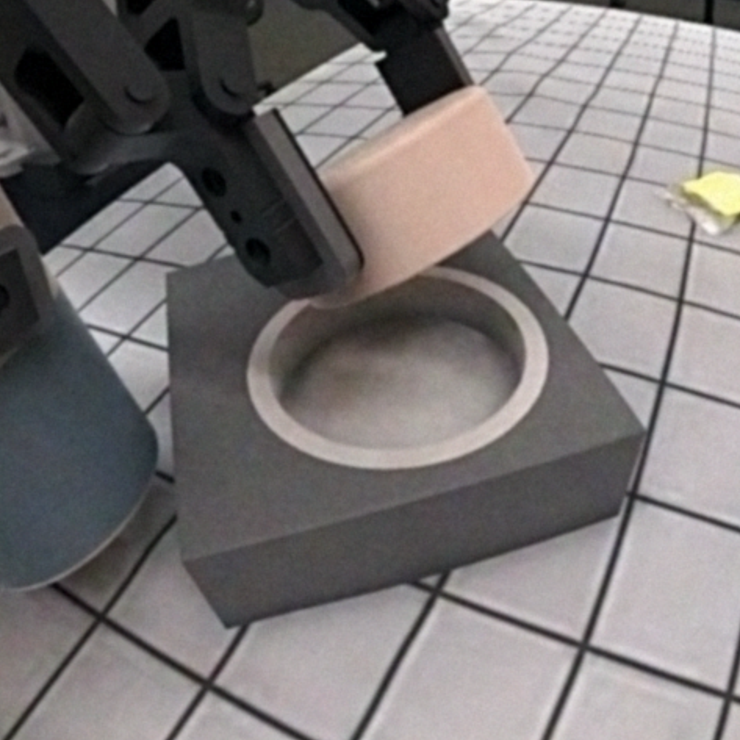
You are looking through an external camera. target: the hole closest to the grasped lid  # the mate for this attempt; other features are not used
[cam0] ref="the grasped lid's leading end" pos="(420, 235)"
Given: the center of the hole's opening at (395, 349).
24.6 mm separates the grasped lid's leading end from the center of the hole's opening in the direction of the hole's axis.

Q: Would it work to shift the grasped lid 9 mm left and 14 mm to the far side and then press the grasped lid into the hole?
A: Not yet. That move goes the wrong way. Tilt the grasped lid's tail end 25° right and 19° to the near side, pivoting on its leading end. Move the grasped lid 9 mm left and 14 mm to the near side. Then guide it straight in.
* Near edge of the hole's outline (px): (400, 449)
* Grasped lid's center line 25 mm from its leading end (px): (366, 149)
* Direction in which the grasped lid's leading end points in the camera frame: [0.54, 0.76, 0.37]
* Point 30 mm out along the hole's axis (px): (384, 250)
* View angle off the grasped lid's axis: 78°
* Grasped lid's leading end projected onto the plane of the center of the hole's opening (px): (426, 313)
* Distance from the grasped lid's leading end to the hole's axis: 16 mm
